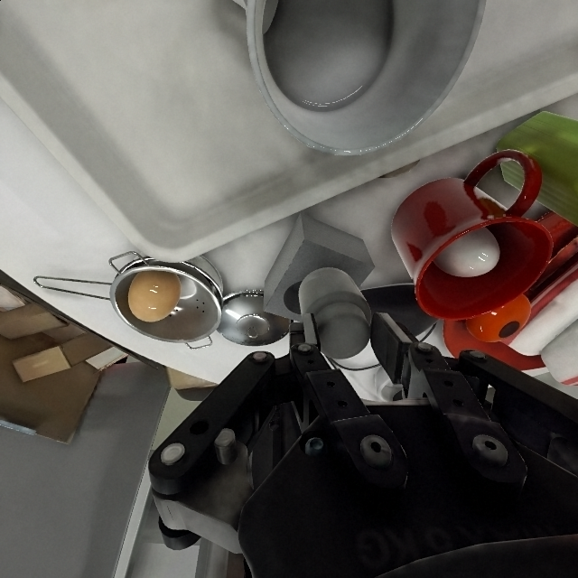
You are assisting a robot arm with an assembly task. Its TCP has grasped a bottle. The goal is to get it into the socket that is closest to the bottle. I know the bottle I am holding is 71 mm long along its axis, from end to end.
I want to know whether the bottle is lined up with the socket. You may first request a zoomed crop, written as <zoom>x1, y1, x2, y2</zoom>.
<zoom>170, 180, 460, 470</zoom>
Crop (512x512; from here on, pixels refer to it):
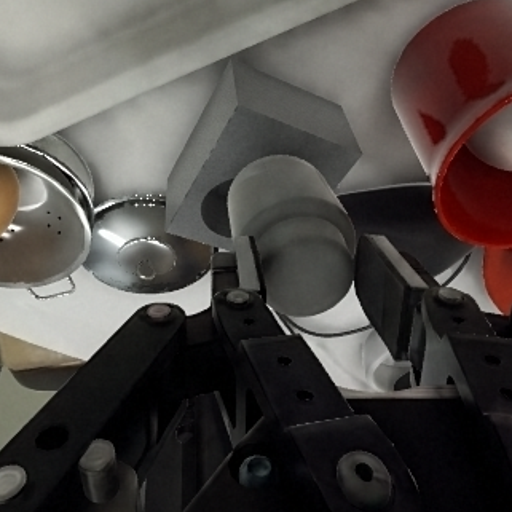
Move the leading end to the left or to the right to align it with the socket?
Left
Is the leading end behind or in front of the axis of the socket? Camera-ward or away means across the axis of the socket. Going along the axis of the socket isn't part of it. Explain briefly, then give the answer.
Leading end at [276, 198], socket at [245, 209]
Gap along the axis ≈ 20.8 mm
Pushed straight in, it lands at [270, 169]
Its miss has a component of 34.7 px toward the viewer
Scale that way ≈ 1.54 px/mm
Offset = 34.7 / 1.54 = 22.5 mm
=> In front
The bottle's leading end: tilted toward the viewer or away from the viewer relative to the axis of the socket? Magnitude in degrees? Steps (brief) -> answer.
Leading end at [276, 198]
50 mm back along its center line: [296, 246]
If it were straight, that would be at [295, 287]
The difference has a component of 32.7 px toward the viewer
At about 1.81 px/mm, that's 32.7 / 1.81 = 18.1 mm
Its tail end leans asin(18.1 / 50) = 21° that way, so its leading end points away from the viewer
=> 21° away
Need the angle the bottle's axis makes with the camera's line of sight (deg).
21
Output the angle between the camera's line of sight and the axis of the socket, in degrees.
43
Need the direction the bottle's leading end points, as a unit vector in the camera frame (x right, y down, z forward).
[-0.01, -0.33, 0.94]
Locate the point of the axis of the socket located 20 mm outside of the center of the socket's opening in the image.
[249, 237]
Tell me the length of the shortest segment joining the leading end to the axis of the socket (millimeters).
27.3
